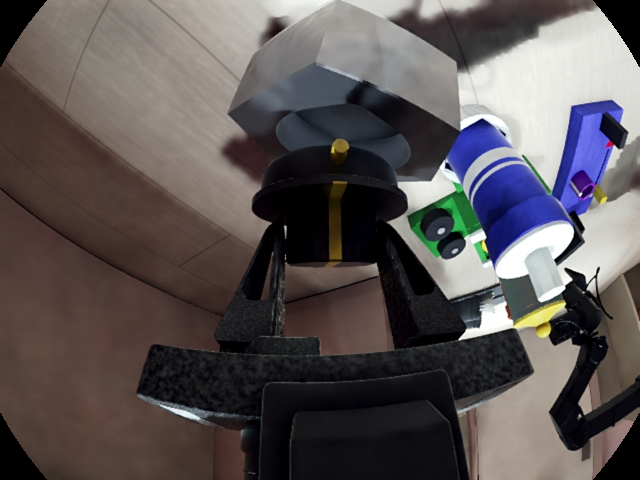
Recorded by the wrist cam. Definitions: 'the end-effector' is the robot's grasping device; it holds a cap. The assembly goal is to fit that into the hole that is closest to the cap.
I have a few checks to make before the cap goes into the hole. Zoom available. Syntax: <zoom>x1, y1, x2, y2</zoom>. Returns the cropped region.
<zoom>150, 0, 500, 350</zoom>
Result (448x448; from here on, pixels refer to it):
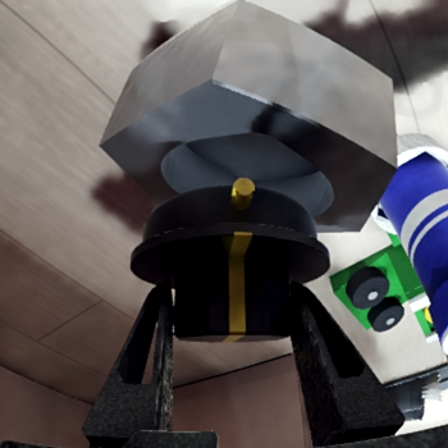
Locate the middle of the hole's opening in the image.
[246, 188]
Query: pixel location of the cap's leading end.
[229, 226]
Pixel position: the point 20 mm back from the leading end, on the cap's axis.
[230, 273]
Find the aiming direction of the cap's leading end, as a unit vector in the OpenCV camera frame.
[0.00, -0.99, 0.16]
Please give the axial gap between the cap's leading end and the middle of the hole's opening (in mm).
23.1 mm
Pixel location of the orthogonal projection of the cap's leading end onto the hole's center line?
[236, 234]
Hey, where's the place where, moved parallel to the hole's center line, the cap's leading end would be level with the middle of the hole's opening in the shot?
[239, 177]
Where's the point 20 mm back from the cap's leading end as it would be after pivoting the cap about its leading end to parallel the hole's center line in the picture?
[220, 273]
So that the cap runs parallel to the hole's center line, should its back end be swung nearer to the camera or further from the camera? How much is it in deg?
further, 6°
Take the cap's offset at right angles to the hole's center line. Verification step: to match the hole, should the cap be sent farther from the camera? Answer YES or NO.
YES
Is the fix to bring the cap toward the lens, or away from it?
Away from the lens, 8.9 mm.
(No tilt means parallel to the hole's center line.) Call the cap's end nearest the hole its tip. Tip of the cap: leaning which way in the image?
Left
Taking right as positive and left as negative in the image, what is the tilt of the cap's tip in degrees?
-12°
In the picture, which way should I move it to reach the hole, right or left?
right
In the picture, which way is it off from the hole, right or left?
left
